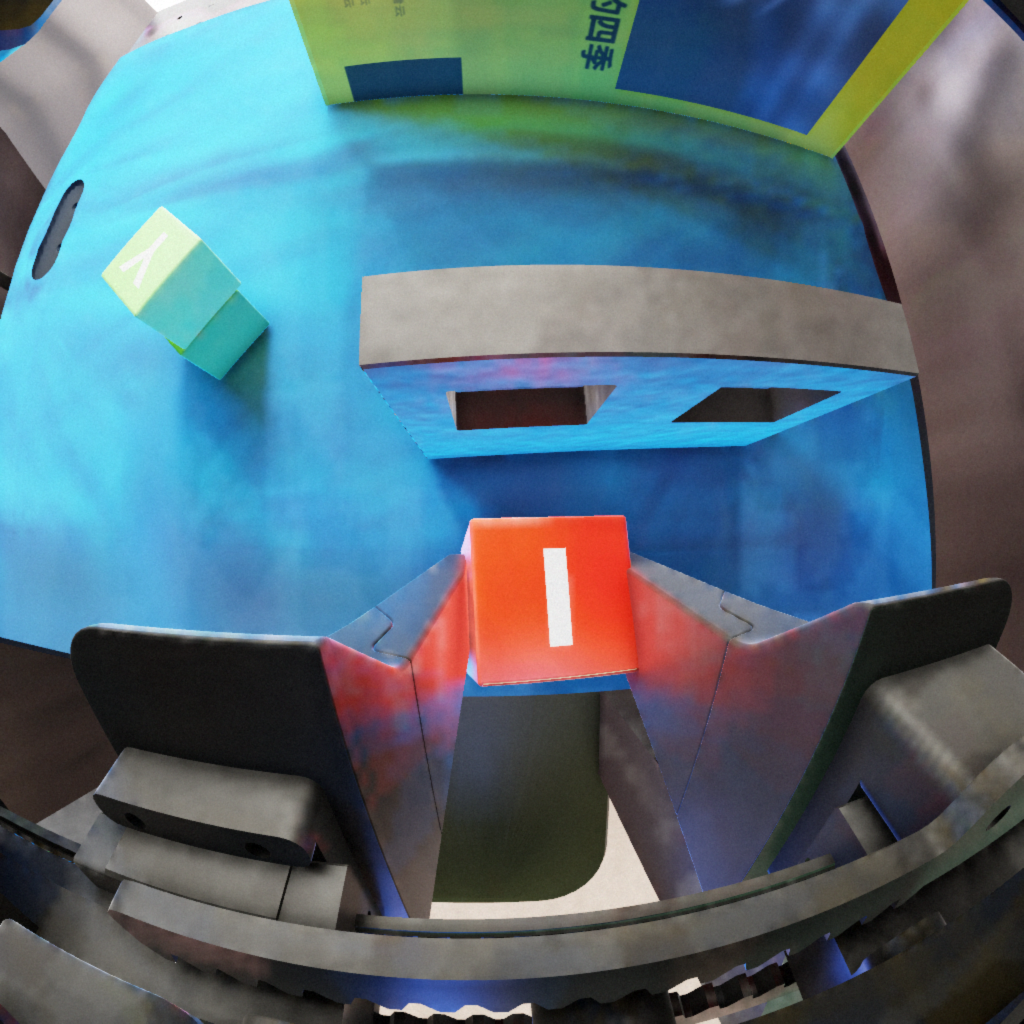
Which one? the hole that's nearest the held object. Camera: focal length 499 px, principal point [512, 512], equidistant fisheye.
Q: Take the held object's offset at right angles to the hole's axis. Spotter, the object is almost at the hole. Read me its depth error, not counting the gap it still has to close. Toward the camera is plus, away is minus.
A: +5.6 mm
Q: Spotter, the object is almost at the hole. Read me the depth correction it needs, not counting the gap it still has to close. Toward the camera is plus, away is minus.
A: -5.6 mm
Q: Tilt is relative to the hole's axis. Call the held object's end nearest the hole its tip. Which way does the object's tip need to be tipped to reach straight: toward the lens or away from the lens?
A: Toward the lens, by 11°.
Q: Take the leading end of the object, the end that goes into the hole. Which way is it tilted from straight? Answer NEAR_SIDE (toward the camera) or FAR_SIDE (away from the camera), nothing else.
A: FAR_SIDE
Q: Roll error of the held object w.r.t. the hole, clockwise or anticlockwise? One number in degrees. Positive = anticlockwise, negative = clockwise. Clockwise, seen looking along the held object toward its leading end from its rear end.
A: -7
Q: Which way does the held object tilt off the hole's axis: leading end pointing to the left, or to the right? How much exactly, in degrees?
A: 0°
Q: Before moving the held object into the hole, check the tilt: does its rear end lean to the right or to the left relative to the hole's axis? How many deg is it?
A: 0°
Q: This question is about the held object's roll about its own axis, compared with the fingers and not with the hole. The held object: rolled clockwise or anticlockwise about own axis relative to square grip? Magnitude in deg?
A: 7° clockwise
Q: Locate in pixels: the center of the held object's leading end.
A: [535, 532]
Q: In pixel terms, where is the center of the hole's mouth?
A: [526, 409]
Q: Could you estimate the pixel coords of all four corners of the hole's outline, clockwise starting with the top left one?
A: [445, 391], [618, 384], [586, 424], [456, 430]
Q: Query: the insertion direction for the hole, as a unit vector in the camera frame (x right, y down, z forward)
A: [-0.06, -1.00, 0.06]
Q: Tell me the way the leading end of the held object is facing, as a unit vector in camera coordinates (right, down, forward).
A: [-0.06, -0.97, 0.25]
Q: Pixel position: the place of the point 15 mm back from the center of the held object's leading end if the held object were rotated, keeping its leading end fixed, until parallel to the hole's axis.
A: [539, 603]
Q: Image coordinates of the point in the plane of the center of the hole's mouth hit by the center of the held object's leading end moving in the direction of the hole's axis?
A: [526, 403]
